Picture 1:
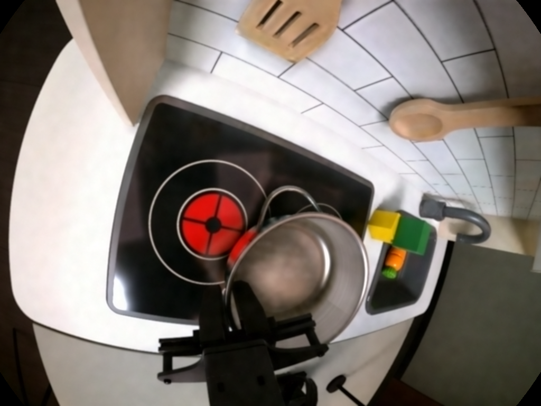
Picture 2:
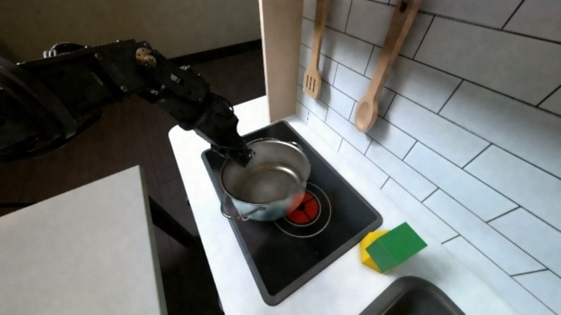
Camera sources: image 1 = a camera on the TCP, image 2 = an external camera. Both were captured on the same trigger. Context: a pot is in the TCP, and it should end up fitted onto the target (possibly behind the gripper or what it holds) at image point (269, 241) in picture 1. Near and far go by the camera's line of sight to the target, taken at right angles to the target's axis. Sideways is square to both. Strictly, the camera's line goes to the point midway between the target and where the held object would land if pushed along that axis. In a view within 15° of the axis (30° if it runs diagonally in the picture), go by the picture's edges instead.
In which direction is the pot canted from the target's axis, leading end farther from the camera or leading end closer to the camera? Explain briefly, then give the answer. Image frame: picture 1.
If it were straight, the pot would be seen about 37° from end-on
It's seen about 29° from end-on
Its rear end leans 37 - 29 = 8° closer to the camera, so its leading end points farther from the camera
Answer: farther
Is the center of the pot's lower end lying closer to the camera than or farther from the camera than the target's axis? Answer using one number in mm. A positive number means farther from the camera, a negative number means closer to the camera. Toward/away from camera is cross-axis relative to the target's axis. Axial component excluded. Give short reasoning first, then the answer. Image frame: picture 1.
Picture 1: leading end at [282, 272], target at [269, 241]
Picture 2: leading end at [269, 190], target at [278, 180]
Let g be the gap along the axis, d the offset away from picture 1's camera, and s the offset downward in picture 1
s ≈ 19.0 mm
In picture 1 it looks 24.1 mm out along the axis: 0.5 g + 0.86 d - 0.08 s = 24.1
In picture 2 it looks -15.1 mm out along the axis: 0.56 g - 0.82 d - 0.13 s = -15.1
Solving: g = 11.4 mm, d = 23.2 mm
Answer: +23.2
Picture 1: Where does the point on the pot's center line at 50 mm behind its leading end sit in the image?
[307, 293]
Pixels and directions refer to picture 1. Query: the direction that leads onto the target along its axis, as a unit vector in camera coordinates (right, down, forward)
[-0.45, -0.08, 0.89]
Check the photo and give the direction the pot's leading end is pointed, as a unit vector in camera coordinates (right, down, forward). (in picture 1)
[-0.33, -0.03, 0.95]
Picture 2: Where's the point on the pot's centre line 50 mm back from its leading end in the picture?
[265, 167]
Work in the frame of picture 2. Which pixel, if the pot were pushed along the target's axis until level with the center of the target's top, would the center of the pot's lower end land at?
[269, 194]
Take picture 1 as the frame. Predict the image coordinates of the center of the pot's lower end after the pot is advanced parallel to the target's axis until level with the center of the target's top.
[276, 268]
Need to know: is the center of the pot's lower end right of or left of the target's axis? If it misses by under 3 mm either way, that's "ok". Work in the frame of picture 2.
left
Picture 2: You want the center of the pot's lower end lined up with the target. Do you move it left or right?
right
